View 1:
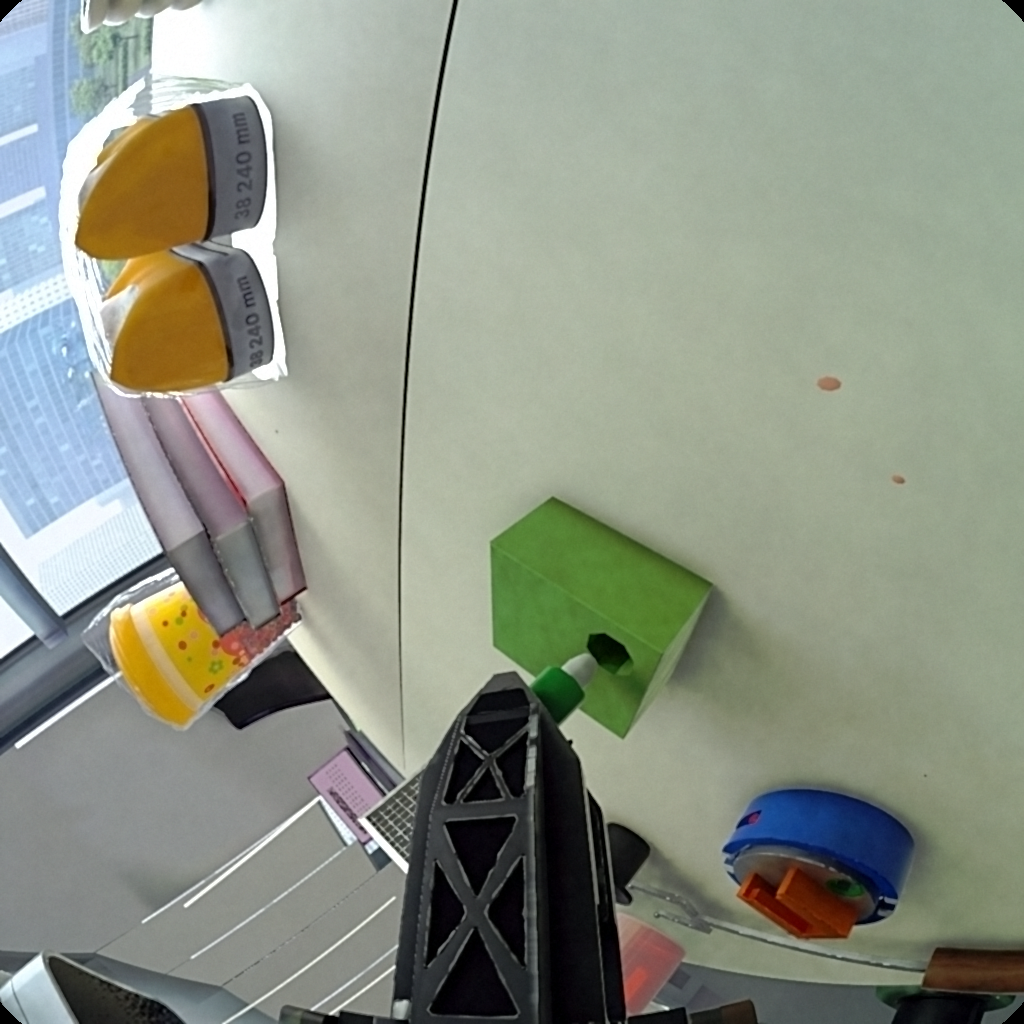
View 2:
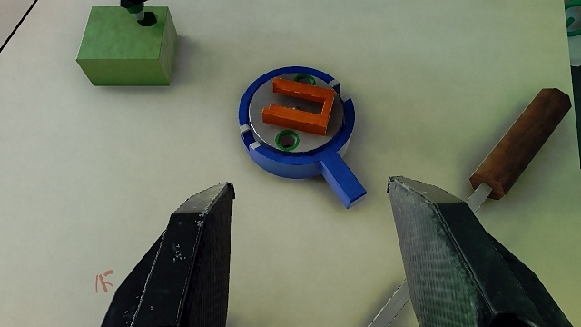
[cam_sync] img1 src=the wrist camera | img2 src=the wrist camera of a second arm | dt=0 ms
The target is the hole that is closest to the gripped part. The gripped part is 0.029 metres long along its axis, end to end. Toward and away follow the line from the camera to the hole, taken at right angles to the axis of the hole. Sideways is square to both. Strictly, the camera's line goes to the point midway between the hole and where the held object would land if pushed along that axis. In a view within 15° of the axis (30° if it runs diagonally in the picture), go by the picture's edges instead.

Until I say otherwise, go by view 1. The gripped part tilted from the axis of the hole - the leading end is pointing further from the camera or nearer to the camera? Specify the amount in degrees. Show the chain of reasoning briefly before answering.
If it were straight, the gripped part would be seen about 59° from end-on
It's seen about 61° from end-on
Its rear end leans 61 - 59 = 2° further from the camera, so its leading end points nearer to the camera
Answer: 2 degrees nearer
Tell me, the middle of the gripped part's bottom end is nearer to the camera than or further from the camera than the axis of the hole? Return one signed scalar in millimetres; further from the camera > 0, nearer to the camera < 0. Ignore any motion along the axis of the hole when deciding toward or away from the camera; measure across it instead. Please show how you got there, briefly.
View 1: leading end at (590, 660), hole at (609, 654)
View 2: leading end at (140, 17), hole at (147, 18)
Let g be the gap along the axis, d the offset away from view 1's camera, and s the offset to the right in view 1
s ≈ -2.5 mm
In view 1 it looks 4.0 mm out along the axis: 0.84 g + 0.54 d + 0.01 s = 4.0
In view 2 it looks 1.8 mm out along the axis: 0.75 g - 0.51 d - 0.42 s = 1.8
Solving: g = 2.9 mm, d = 2.9 mm
Answer: 2.9
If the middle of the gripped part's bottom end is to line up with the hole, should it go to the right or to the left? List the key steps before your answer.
Leading end at (590, 660), hole at (609, 654)
Gap along the axis ≈ 3.0 mm
Pushed straight in, it lands at (597, 652)
Its miss has a component of 10.3 px to the left
Scale that way ≈ 4.09 px/mm
Offset = 10.3 / 4.09 = 2.5 mm
Answer: Right
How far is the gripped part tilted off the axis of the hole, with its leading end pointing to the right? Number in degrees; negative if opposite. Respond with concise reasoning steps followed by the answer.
Leading end at (590, 660)
10 mm back along its center line: (563, 687)
If it were straight, that would be at (564, 687)
The difference has a component of 1.2 px to the left
At about 4.28 px/mm, that's 1.2 / 4.28 = 0.3 mm
Its rear end leans asin(0.3 / 10) = 2° that way, so its leading end points to the right
Answer: 2
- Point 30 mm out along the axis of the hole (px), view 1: (527, 742)
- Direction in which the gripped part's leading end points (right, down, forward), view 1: [0.70, -0.47, 0.54]
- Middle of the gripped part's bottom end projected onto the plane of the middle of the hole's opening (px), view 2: (142, 21)
